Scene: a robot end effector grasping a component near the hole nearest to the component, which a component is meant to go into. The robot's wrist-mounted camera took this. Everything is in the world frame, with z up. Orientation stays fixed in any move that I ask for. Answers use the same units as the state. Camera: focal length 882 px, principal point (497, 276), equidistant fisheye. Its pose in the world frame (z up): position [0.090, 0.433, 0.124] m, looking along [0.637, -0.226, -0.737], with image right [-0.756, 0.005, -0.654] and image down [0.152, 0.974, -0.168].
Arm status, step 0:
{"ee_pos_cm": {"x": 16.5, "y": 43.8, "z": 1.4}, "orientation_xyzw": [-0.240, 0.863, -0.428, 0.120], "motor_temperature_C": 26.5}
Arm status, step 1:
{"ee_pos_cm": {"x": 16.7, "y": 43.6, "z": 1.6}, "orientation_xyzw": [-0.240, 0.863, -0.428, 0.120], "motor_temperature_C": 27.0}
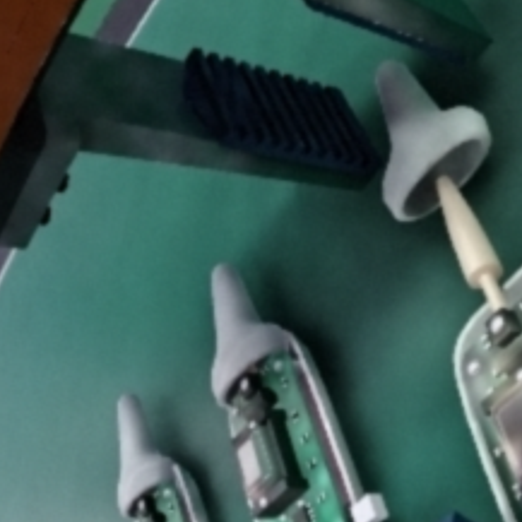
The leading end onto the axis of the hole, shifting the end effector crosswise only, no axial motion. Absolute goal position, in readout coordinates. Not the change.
{"x": 16.7, "y": 43.6, "z": 1.5}
